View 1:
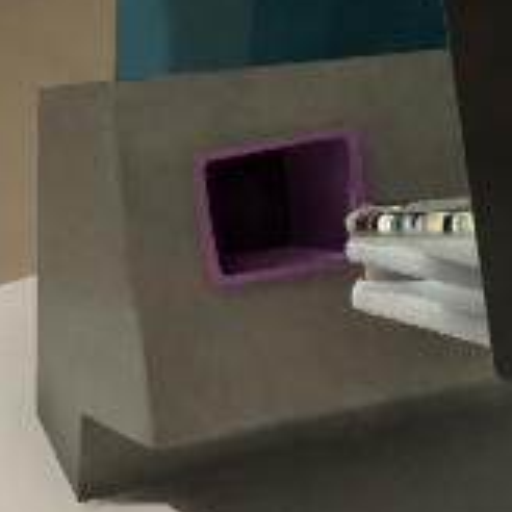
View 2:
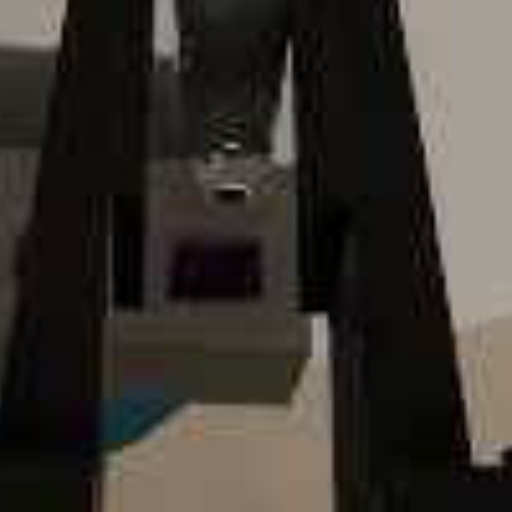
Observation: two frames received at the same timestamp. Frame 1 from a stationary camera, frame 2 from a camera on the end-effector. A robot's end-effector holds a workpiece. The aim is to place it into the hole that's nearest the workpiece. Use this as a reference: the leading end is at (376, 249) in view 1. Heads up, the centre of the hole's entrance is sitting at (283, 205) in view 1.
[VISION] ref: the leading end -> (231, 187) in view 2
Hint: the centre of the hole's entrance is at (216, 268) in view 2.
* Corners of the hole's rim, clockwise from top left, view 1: (202, 153), (348, 136), (361, 254), (217, 277)
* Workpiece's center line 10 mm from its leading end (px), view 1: (445, 256)
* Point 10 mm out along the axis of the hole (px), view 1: (328, 208)
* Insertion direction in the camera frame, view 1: [-0.54, -0.03, 0.84]
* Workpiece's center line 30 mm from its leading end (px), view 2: (235, 58)
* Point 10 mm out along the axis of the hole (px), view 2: (224, 236)
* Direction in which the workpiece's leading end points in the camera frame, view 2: [0.00, 0.64, 0.77]
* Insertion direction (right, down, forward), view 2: [-0.10, 0.62, 0.77]
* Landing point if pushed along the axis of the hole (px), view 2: (216, 251)
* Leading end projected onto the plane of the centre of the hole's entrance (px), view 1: (287, 237)
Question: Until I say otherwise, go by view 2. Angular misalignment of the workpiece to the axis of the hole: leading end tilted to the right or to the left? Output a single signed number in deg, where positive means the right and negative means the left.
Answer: 6
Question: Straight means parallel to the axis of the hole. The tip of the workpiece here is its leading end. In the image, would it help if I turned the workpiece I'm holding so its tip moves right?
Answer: No
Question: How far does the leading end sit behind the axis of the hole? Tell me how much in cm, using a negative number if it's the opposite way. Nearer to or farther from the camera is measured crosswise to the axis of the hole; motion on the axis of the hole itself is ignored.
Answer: 0.28
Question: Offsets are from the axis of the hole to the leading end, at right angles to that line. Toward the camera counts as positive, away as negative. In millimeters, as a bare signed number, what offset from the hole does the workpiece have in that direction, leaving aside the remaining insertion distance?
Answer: -2.8
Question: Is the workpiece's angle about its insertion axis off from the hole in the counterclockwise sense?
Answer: No.
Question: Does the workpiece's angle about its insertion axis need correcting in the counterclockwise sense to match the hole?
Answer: Yes.
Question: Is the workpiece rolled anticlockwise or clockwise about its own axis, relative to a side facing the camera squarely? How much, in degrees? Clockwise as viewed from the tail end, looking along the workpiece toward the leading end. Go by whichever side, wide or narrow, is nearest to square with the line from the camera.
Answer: Clockwise, 1°
